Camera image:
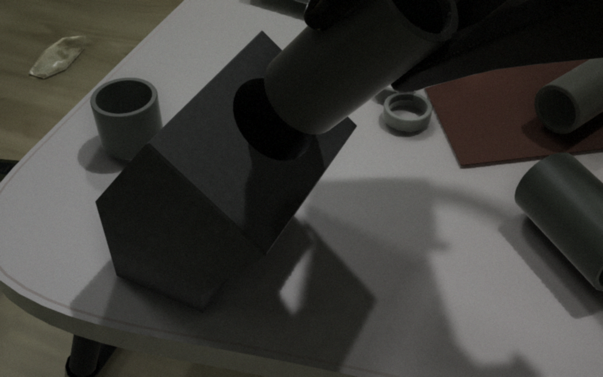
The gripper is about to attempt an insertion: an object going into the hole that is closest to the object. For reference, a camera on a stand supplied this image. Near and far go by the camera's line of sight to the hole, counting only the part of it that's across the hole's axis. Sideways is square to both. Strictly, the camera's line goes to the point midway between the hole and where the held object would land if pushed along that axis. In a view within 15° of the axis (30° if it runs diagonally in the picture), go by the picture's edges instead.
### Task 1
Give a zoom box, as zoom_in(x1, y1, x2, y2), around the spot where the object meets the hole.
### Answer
zoom_in(200, 0, 490, 290)
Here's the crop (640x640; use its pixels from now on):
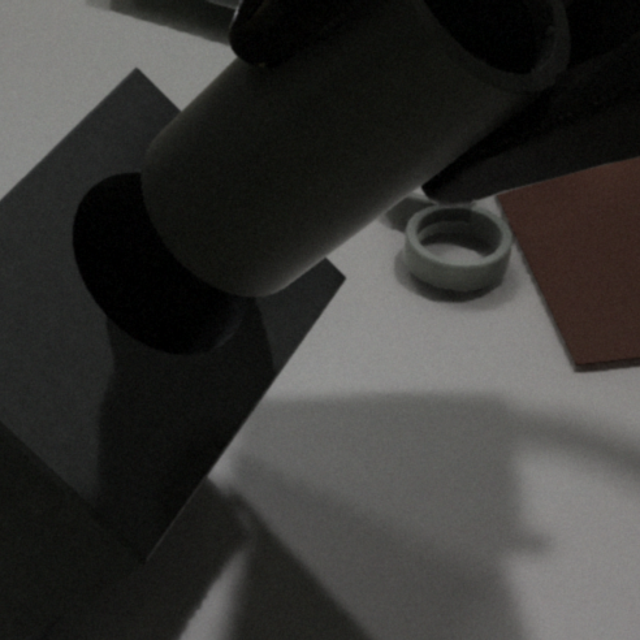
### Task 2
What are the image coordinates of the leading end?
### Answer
(224, 209)
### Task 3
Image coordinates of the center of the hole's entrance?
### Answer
(162, 262)
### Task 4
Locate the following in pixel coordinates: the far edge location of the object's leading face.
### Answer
(273, 165)
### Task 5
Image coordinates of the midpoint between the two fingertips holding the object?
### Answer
(344, 101)
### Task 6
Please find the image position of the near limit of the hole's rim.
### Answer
(104, 313)
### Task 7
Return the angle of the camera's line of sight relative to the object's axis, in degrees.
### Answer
46.5 degrees
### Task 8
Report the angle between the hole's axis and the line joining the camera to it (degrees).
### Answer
43.3 degrees
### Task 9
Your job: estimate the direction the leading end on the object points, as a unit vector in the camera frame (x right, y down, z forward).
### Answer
[-0.55, 0.37, 0.75]
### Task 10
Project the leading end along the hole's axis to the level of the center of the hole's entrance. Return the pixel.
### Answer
(173, 254)
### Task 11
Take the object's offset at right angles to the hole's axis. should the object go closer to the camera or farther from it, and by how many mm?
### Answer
closer to the camera, 2 mm
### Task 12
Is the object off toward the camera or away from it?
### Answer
away
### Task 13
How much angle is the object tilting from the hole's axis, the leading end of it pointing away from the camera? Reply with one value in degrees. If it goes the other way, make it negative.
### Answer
-0.2
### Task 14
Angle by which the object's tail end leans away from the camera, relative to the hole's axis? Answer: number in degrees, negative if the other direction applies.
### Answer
+0.2
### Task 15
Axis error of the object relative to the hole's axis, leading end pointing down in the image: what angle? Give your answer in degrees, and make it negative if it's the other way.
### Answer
-0.6
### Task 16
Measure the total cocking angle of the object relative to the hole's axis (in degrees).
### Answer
0.7 degrees
